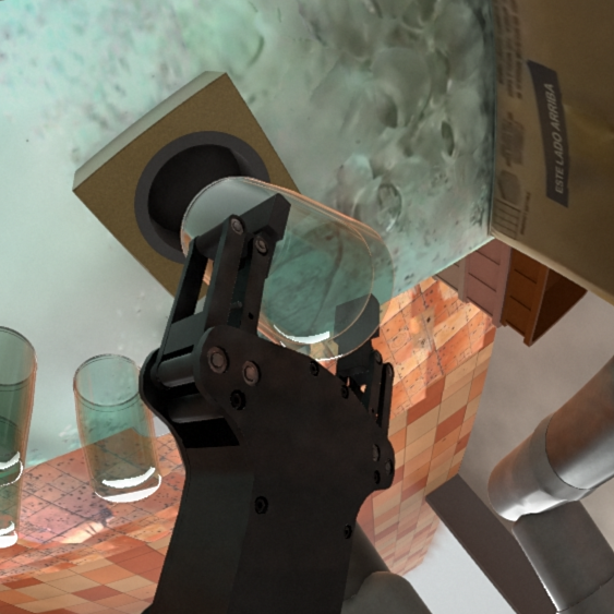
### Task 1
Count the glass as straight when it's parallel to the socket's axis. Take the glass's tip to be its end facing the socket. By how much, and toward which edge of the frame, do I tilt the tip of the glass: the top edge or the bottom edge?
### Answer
11° toward the top edge

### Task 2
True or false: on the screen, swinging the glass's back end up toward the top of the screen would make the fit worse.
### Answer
True

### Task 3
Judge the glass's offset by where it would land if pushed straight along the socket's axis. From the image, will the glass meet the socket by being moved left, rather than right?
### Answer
Yes

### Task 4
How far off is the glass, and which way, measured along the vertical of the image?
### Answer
12.7 mm toward the bottom
